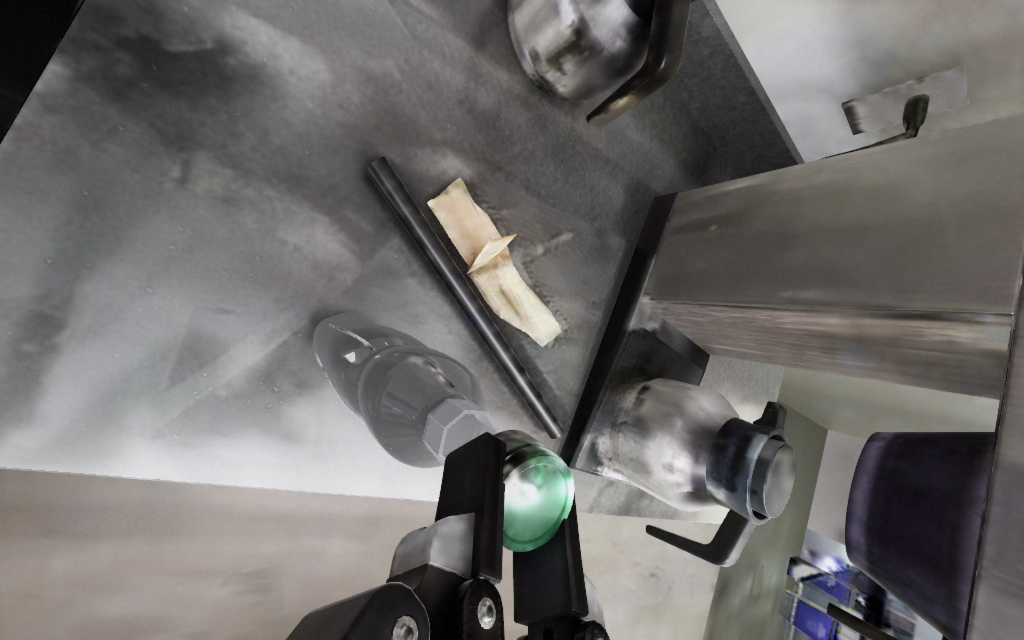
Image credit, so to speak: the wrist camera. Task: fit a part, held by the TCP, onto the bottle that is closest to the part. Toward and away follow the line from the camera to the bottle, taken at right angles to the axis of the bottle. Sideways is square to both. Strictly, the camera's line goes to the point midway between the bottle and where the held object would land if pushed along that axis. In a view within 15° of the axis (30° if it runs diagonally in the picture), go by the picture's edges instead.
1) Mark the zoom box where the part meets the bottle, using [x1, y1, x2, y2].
[390, 390, 590, 590]
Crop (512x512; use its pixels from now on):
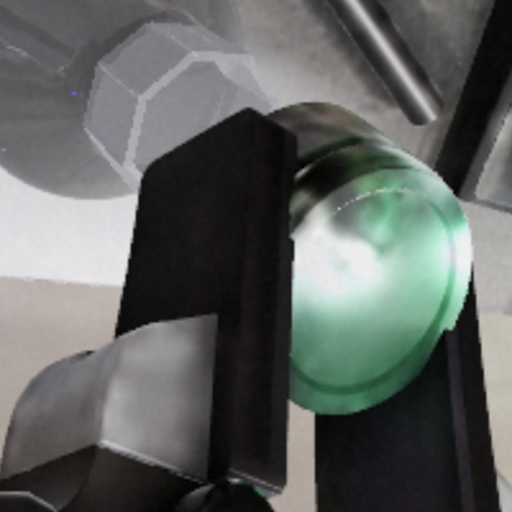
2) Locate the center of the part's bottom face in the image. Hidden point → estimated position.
[293, 211]
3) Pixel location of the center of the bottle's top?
[205, 133]
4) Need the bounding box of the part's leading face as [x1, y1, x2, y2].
[188, 101, 388, 323]
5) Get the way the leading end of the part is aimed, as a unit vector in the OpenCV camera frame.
[-0.47, -0.09, 0.88]
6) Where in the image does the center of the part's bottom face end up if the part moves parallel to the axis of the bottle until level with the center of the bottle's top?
[242, 170]
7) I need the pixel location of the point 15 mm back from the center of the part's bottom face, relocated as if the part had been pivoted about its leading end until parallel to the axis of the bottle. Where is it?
[359, 265]
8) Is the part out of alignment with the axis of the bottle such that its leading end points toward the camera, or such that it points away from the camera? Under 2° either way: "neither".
away
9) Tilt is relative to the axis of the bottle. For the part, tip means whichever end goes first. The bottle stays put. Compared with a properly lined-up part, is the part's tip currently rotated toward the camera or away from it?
The tip is rotated 3.6° away from the camera.
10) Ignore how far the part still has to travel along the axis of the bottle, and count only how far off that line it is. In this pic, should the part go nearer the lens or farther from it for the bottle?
Nearer
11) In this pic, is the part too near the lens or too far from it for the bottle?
Too far
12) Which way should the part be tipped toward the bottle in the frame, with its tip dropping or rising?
dropping
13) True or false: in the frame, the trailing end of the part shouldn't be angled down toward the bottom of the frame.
True
